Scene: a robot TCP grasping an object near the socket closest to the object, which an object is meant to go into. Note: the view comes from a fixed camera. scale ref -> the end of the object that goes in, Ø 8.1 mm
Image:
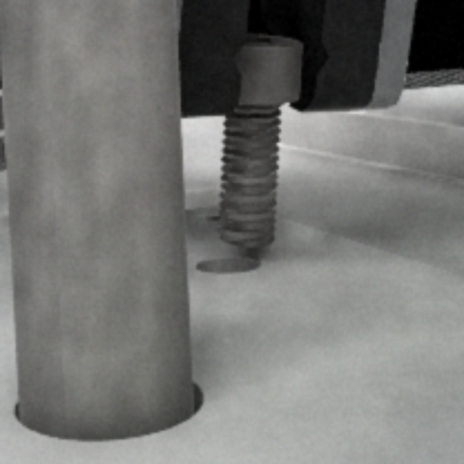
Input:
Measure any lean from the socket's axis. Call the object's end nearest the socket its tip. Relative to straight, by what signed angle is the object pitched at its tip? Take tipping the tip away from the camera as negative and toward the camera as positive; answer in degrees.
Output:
-5.1°
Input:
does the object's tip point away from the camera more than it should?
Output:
yes
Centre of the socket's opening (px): (227, 264)
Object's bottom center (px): (245, 237)
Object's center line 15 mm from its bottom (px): (251, 134)
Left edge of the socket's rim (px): (195, 265)
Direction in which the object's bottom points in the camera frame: [-0.04, 0.99, 0.15]
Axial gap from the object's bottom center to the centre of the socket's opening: 3 mm
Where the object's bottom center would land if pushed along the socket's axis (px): (246, 258)
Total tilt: 7.2°
